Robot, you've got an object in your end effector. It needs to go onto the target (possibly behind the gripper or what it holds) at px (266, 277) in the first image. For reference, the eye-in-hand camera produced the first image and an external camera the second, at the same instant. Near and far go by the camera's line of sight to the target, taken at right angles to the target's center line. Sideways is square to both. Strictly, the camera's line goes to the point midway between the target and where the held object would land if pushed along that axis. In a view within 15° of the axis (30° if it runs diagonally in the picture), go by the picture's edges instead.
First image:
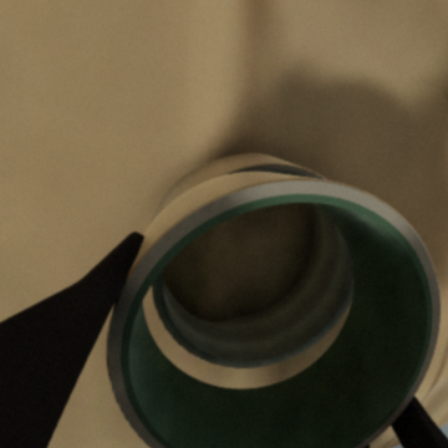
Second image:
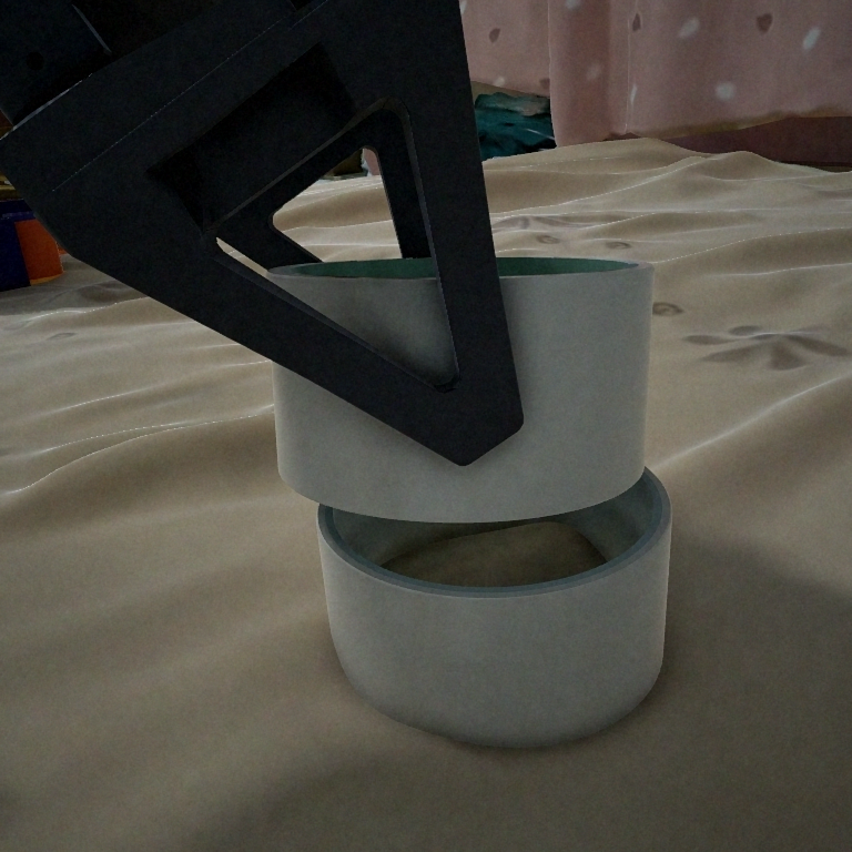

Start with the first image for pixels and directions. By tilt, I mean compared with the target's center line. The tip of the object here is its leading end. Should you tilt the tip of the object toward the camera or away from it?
toward

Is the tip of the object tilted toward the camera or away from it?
away

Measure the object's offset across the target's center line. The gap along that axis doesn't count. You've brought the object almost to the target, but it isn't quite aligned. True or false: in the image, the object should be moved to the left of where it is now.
False

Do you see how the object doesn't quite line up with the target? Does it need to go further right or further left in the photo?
It needs to go further right.
